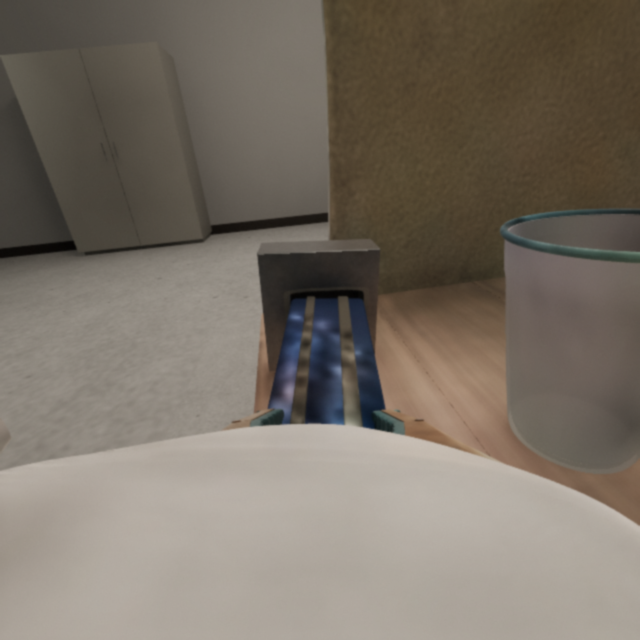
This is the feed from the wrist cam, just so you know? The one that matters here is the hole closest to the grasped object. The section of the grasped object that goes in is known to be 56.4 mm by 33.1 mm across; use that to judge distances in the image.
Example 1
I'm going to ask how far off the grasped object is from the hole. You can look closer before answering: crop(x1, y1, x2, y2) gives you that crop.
crop(240, 240, 430, 430)
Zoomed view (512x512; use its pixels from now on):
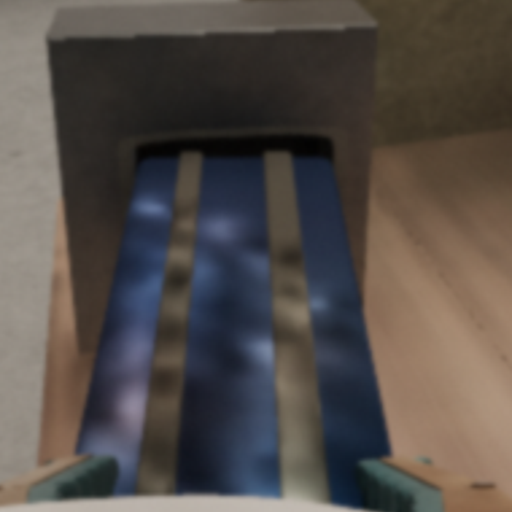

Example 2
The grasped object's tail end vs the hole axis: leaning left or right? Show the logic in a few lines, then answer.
Leading end at (235, 200)
50 mm back along its center line: (234, 294)
If it were straight, that would be at (253, 280)
The difference has a component of 20.9 px left
At about 4.02 px/mm, that's 20.9 / 4.02 = 5.2 mm
Its tail end leans asin(5.2 / 50) = 6° that way, so its leading end points right
=> left

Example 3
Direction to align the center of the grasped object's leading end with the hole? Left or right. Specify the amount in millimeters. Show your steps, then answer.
Leading end at (235, 200), hole at (234, 193)
Gap along the axis ≈ 4.7 mm
Pushed straight in, it lands at (234, 194)
Its miss has a component of 0.4 px left
Scale that way ≈ 3.31 px/mm
Offset = 0.4 / 3.31 = 0.1 mm
=> 0.1 mm right

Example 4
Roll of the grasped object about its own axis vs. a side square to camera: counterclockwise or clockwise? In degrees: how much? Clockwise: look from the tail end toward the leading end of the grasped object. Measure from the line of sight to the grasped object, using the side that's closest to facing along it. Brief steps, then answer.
Across its leading end, its midline runs from (142, 200) to (328, 200)
Square to the camera, that would run from (142, 199) to (328, 201)
So it's rolled about 1° counterclockwise
=> 1° counterclockwise

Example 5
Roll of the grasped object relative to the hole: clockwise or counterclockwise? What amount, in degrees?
0°

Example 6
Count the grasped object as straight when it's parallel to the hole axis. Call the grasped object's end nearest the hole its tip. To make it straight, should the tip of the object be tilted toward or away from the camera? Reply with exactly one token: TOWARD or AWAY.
AWAY
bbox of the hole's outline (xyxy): [131, 132, 334, 252]
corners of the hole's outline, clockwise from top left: (131, 141), (334, 132), (330, 242), (138, 252)
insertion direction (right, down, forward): [-0.07, -0.41, 0.91]
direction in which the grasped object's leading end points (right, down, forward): [0.02, -0.48, 0.88]
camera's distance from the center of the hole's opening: 27.6 cm
